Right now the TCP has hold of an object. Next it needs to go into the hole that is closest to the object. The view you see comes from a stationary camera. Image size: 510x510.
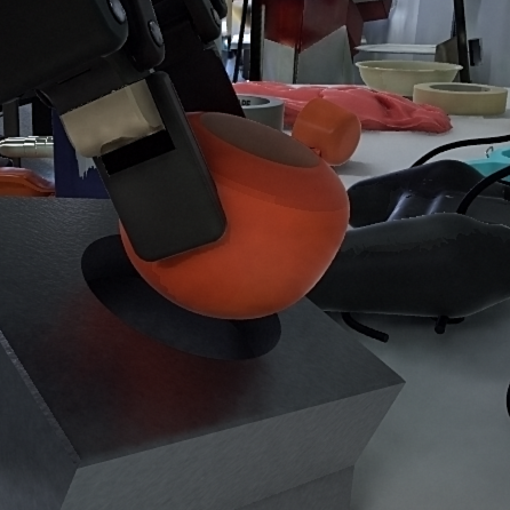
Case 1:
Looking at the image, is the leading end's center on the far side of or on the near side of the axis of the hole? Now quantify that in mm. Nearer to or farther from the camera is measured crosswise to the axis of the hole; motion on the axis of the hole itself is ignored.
5.2 mm to the far side
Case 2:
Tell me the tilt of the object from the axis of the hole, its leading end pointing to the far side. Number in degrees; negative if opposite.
1.1
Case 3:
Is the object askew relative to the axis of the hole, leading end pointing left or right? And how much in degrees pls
1.5 degrees right
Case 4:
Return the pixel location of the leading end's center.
(197, 284)
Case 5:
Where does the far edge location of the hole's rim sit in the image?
(200, 250)
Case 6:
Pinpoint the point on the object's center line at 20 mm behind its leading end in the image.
(223, 220)
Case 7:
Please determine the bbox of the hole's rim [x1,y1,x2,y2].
[81, 233, 281, 359]
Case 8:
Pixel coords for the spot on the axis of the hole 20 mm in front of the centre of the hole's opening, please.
(210, 224)
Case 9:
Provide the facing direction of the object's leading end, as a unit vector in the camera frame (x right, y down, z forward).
[-0.30, 0.87, 0.39]
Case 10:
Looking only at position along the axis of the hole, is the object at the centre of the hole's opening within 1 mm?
yes
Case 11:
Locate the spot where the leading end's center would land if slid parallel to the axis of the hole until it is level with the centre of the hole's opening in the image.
(196, 286)
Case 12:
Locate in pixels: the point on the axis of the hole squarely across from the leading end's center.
(183, 287)
